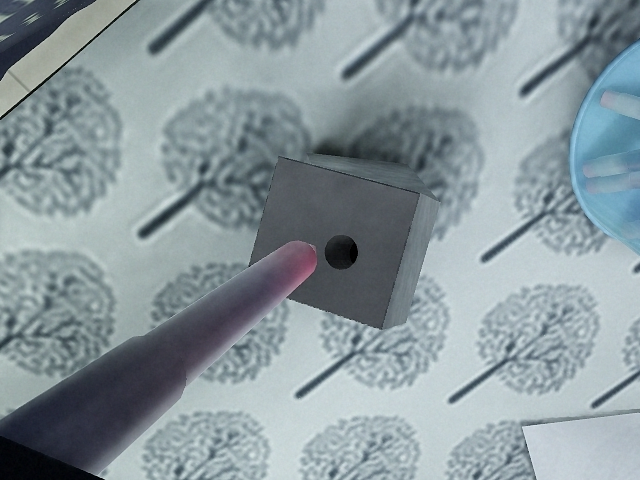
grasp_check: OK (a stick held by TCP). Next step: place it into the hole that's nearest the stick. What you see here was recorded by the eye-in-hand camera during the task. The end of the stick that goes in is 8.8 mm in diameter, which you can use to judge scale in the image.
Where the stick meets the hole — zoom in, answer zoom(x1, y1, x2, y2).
zoom(250, 180, 390, 320)
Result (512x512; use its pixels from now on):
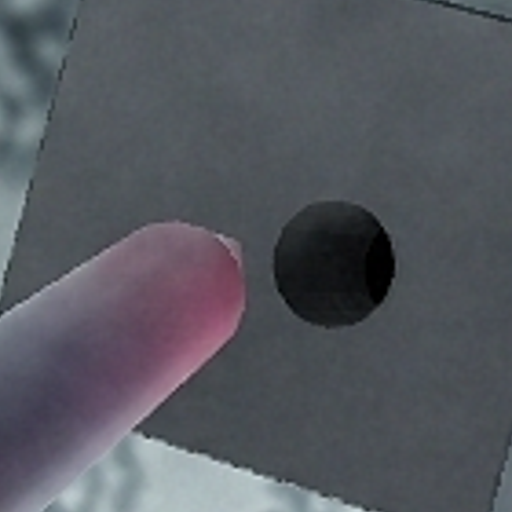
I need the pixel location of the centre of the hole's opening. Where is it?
(333, 264)
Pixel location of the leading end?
(227, 252)
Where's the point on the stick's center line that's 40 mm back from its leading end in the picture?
(74, 369)
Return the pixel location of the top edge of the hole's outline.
(337, 199)
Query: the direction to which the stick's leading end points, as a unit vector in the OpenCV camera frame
[0.19, -0.14, 0.97]
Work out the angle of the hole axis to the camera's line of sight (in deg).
18°
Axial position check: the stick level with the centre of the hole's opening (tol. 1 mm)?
No
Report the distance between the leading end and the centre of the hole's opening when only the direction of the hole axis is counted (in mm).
23 mm
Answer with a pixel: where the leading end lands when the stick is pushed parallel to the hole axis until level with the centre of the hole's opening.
(331, 259)
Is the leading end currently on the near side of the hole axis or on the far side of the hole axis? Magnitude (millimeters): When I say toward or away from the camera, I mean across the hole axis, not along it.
0 mm
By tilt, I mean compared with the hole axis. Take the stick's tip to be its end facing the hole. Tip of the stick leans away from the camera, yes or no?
Yes
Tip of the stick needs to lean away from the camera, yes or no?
No
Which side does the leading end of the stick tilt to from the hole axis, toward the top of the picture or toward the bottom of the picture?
Up
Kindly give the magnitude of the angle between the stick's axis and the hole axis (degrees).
13°
